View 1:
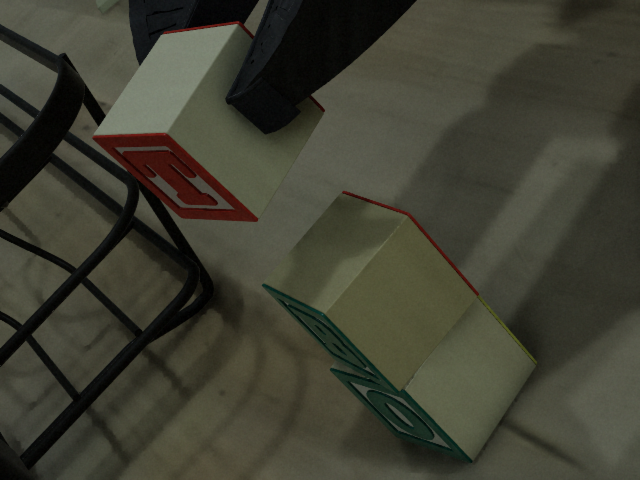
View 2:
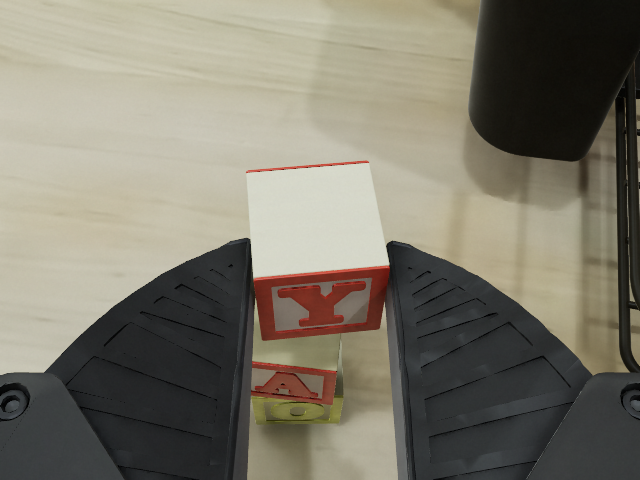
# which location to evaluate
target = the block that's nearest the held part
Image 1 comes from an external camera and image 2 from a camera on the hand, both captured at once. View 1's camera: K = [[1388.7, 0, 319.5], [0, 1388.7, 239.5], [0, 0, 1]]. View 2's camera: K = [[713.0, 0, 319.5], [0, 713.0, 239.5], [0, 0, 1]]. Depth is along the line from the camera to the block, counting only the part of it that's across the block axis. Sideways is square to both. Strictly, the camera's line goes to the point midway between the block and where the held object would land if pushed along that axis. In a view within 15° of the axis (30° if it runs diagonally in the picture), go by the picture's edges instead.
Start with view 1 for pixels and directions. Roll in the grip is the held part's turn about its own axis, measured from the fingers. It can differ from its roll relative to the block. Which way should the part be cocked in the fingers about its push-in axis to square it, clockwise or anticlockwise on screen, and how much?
clockwise, 6°
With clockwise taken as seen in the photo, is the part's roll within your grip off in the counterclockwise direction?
Yes
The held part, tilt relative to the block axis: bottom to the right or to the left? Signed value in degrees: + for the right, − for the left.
3
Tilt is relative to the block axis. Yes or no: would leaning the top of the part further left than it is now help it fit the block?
no
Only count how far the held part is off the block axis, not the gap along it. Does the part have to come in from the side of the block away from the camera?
Yes
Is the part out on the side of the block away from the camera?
Yes
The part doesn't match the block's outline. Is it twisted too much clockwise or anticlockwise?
anticlockwise
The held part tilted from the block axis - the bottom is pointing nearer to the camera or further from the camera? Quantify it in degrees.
Further, 2 deg
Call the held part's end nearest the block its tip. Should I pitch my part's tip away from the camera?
No.
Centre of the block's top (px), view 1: [332, 249]
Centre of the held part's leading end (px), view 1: [252, 165]
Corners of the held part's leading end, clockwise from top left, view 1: [247, 114], [326, 110], [258, 222], [181, 218]
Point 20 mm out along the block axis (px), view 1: [279, 191]
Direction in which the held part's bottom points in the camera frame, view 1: [0.61, 0.59, 0.53]
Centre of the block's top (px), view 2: [292, 318]
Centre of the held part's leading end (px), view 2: [314, 282]
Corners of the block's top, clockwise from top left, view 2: [250, 266], [347, 277], [337, 374], [232, 361]
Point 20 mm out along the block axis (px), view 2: [291, 287]
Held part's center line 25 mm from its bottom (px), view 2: [314, 227]
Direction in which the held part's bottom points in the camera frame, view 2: [-0.01, 0.56, 0.83]
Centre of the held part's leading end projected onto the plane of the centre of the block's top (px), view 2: [312, 323]
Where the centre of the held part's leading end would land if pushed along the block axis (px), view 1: [322, 240]
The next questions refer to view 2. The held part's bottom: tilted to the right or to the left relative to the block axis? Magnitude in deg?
Right, 1 deg
